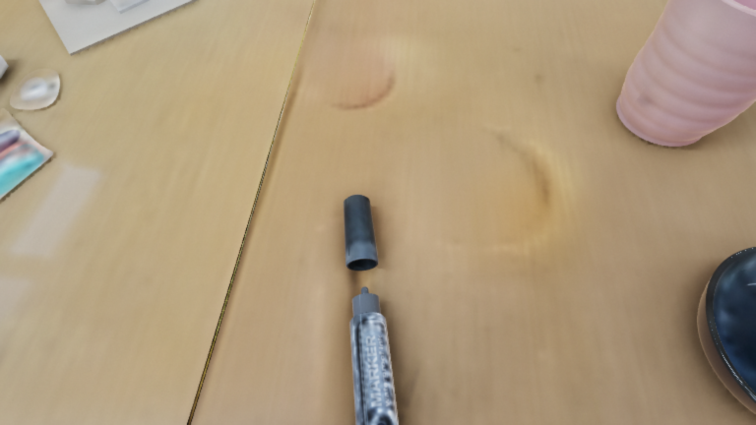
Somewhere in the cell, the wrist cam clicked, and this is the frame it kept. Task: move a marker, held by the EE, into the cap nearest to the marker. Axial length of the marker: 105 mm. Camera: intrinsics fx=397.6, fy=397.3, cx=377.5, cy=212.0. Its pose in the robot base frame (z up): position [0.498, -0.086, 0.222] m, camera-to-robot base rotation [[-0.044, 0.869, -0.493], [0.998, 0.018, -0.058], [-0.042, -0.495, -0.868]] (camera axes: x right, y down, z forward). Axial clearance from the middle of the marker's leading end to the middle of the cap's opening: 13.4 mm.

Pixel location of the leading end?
[364, 286]
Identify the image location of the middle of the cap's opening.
[362, 264]
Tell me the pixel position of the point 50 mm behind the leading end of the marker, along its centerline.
[373, 382]
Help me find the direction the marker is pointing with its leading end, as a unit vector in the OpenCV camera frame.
[-0.10, -0.80, 0.59]
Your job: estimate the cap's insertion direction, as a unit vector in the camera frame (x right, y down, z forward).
[-0.11, -0.86, 0.50]
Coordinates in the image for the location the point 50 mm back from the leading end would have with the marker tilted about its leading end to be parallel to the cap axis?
[373, 384]
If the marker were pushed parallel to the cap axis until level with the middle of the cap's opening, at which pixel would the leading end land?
[362, 264]
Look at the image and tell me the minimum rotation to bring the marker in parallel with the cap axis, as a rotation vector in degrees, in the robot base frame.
[-1, 6, 0]
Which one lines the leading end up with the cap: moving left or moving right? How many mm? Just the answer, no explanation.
0.0 mm
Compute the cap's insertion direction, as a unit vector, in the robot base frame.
[-0.99, -0.15, 0.00]
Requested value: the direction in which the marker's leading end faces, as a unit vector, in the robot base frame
[-0.98, -0.15, -0.11]
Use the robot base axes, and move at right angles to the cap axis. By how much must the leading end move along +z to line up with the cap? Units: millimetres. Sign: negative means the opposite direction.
-0.6
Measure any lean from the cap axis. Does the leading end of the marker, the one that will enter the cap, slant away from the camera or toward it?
away
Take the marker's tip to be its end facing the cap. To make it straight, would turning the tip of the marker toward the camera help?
Yes
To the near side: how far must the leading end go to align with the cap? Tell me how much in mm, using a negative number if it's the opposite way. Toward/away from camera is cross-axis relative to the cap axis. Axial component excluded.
-0.6
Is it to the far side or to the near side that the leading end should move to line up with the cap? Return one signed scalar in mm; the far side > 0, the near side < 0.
0.6
